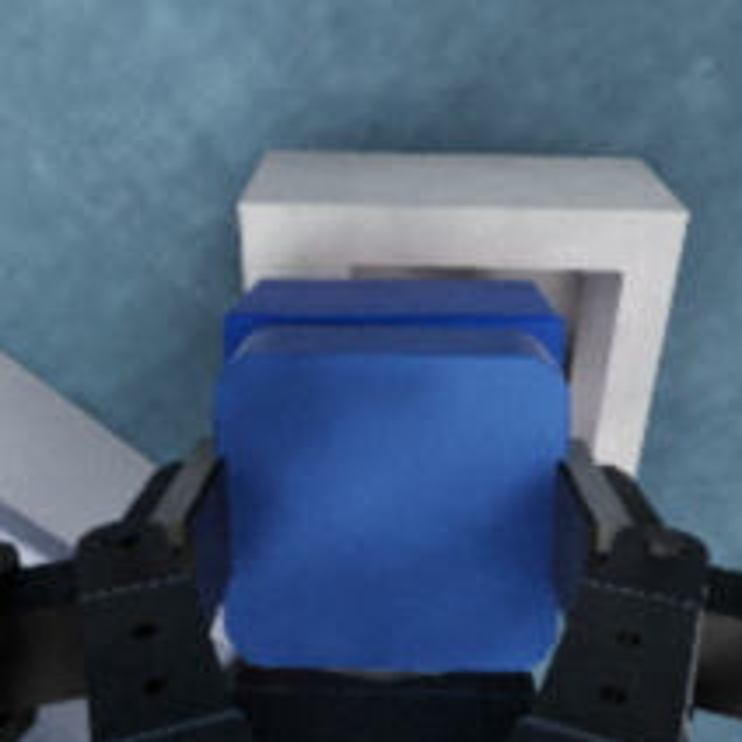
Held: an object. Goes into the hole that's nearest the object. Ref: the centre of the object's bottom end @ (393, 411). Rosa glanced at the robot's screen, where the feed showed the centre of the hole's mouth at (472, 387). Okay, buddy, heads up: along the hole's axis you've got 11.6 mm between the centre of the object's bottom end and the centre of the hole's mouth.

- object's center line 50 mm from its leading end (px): (390, 502)
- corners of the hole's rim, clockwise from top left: (341, 264), (625, 270), (586, 495), (342, 487)
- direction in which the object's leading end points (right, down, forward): [0.05, -0.24, 0.97]
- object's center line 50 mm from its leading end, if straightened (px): (392, 558)
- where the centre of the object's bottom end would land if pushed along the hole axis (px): (394, 385)
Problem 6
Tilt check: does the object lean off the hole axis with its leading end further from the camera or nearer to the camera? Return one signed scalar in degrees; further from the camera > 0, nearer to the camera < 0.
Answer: 14
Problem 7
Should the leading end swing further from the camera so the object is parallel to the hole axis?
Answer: no
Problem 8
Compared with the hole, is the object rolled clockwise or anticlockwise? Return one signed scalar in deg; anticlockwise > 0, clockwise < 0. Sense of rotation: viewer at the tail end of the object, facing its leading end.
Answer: 1
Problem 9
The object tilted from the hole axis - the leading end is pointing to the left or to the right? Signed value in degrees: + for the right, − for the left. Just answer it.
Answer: -1
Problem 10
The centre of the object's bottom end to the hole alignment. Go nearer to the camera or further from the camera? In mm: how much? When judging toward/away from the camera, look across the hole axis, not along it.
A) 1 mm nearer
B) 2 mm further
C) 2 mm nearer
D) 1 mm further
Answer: B
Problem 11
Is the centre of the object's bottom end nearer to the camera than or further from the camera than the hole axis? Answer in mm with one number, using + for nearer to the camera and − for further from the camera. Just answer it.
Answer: 2
